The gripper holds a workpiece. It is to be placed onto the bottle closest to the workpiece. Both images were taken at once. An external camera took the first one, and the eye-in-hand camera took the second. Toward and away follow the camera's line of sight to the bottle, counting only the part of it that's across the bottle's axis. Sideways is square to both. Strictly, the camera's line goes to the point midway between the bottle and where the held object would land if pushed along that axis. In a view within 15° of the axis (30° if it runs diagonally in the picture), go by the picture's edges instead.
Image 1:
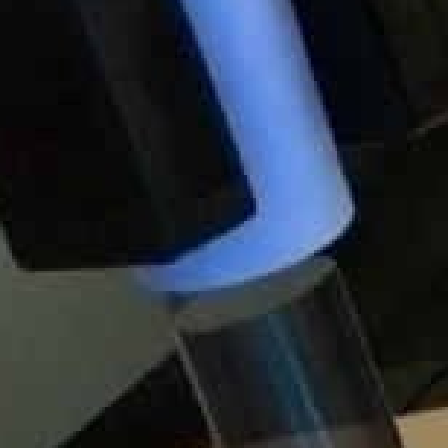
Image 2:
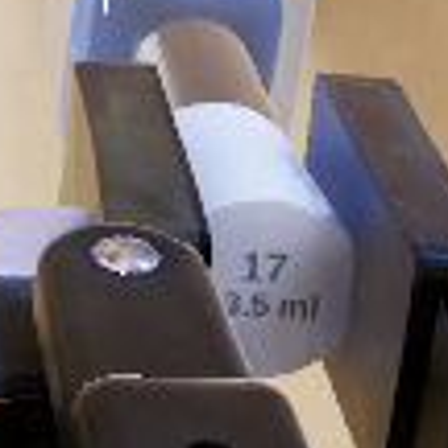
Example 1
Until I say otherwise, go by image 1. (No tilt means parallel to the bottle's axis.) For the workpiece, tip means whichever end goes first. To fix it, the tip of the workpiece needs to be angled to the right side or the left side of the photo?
It needs to be angled to the right side.
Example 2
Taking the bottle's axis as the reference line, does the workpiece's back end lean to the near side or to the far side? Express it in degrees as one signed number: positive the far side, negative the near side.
-6
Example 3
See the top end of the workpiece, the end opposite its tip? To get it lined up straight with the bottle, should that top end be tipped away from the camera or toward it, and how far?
Away from the camera, 6 degrees.
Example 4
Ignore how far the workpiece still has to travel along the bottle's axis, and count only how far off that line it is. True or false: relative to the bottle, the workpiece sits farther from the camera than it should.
True
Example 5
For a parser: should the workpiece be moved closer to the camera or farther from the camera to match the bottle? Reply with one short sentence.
It should be moved closer to the camera.
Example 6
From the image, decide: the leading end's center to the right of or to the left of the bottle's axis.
Right
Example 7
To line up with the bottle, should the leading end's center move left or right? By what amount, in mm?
1 mm left
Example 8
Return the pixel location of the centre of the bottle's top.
(252, 292)
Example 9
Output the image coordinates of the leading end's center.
(245, 242)
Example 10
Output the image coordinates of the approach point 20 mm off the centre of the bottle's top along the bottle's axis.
(159, 51)
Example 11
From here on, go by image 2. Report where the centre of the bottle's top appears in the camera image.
(224, 164)
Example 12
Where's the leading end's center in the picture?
(211, 186)
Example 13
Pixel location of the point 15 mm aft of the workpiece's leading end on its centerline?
(237, 238)
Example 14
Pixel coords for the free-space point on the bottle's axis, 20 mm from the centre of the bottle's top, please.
(258, 255)
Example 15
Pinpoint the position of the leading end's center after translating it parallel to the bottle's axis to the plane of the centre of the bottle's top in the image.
(206, 172)
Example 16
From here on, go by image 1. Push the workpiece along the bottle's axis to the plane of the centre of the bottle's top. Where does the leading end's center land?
(261, 283)
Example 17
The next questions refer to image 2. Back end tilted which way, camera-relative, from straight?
Toward the camera.
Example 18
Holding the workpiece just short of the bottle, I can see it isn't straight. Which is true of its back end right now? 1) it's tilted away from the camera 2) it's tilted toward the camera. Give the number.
2
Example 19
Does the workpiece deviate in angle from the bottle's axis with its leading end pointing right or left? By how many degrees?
3° left
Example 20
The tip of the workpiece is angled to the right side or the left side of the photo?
It is angled to the left side.
